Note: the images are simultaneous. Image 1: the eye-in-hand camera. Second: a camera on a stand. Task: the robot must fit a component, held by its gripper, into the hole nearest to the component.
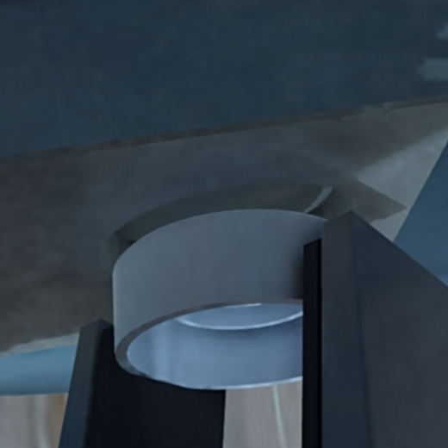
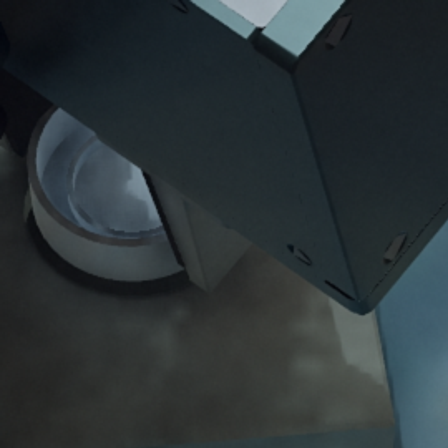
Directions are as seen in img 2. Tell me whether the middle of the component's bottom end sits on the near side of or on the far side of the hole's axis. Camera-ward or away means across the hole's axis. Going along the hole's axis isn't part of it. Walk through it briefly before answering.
Img 2: leading end at (135, 195), hole at (131, 211)
Img 1: leading end at (240, 265), hole at (231, 241)
Let g be the gap along the axis, d the offset away from img 2's camera, and s the offset to the right in img 2
s ≈ 0.5 mm
In img 2 it looks 2.6 mm out along the axis: 0.62 g + 0.79 d = 2.6
In img 1 it looks 3.4 mm out along the axis: 0.94 g + 0.09 d + 0.34 s = 3.4
Solving: g = 3.4 mm, d = 0.6 mm
Answer: far side
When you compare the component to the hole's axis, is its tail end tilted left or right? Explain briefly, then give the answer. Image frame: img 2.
Leading end at (135, 195)
10 mm back along its center line: (132, 164)
If it were straight, that would be at (136, 158)
The difference has a component of 3.9 px left
At about 6.11 px/mm, that's 3.9 / 6.11 = 0.6 mm
Its tail end leans asin(0.6 / 10) = 3° that way, so its leading end points right
Answer: left
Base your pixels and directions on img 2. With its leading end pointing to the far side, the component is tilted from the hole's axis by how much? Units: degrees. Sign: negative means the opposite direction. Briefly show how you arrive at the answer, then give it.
If it were straight, the component would be seen about 39° from end-on
It's seen about 32° from end-on
Its tail end leans 39 - 32 = 7° to the near side, so its leading end points to the far side
Answer: 7
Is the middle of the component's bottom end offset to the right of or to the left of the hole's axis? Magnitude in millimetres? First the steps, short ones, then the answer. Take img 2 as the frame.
Leading end at (135, 195), hole at (131, 211)
Gap along the axis ≈ 3.4 mm
Pushed straight in, it lands at (134, 208)
Its miss has a component of 2.9 px right
Scale that way ≈ 6.01 px/mm
Offset = 2.9 / 6.01 = 0.5 mm
Answer: right, 0.5 mm
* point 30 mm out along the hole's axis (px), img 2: (135, 96)
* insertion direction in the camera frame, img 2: [-0.10, 0.60, 0.79]
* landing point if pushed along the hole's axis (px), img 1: (236, 242)
